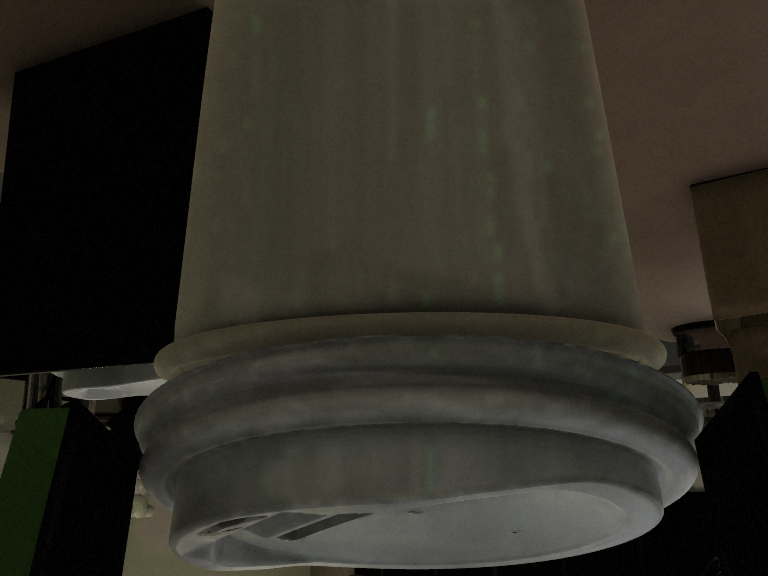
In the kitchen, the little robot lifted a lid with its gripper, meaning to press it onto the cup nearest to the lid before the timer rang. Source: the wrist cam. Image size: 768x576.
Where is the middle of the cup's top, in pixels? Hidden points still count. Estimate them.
[409, 380]
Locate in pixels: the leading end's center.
[414, 450]
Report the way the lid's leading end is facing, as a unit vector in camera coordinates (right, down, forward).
[0.00, -0.87, 0.50]
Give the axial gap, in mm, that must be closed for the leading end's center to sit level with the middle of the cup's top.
12.7 mm
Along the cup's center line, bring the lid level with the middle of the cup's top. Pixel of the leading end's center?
[412, 376]
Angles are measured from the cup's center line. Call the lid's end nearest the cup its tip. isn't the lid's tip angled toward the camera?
no
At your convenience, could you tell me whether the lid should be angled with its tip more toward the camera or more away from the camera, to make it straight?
Toward
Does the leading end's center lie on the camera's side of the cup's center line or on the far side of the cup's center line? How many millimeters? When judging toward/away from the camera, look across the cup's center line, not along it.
Camera's side, 5.6 mm
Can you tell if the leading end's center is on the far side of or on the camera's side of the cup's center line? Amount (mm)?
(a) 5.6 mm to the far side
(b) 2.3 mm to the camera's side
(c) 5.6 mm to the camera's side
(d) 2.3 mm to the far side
c
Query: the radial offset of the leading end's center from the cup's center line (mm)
5.6 mm
